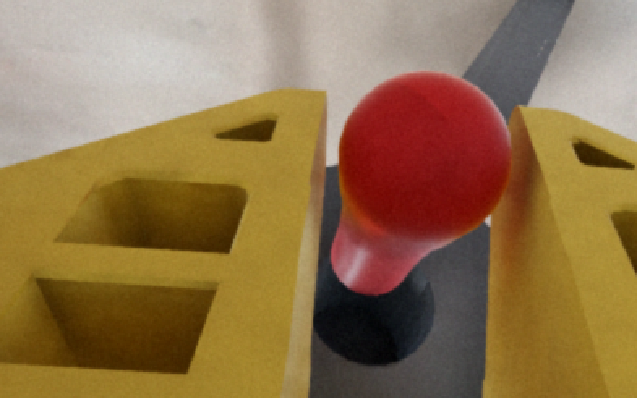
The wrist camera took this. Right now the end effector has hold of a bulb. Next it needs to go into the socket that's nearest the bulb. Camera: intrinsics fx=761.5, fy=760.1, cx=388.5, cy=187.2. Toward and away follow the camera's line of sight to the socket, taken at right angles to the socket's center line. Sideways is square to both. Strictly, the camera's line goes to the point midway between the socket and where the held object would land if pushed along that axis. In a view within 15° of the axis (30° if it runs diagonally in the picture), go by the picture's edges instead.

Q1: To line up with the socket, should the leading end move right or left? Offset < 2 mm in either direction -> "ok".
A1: right
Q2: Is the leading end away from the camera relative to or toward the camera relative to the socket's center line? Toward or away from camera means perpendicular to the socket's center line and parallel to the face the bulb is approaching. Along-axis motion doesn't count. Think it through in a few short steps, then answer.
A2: Leading end at (370, 257), socket at (372, 301)
Gap along the axis ≈ 5.5 mm
Pushed straight in, it lands at (363, 274)
Its miss has a component of 21.6 px away from the camera
Scale that way ≈ 6.79 px/mm
Offset = 21.6 / 6.79 = 3.2 mm
So: away
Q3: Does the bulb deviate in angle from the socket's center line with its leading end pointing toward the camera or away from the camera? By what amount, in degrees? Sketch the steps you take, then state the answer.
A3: Leading end at (370, 257)
30 mm back along its center line: (417, 170)
If it were straight, that would be at (423, 129)
The difference has a component of 36.9 px toward the camera
At about 8.56 px/mm, that's 36.9 / 8.56 = 4.3 mm
Its back end leans asin(4.3 / 30) = 8° that way, so its leading end points away from the camera
So: away, 8°
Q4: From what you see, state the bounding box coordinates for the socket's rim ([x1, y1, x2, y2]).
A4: [307, 243, 435, 365]
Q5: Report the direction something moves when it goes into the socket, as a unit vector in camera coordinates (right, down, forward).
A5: [-0.19, 0.49, 0.85]
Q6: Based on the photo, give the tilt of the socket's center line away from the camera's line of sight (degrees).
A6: 23°
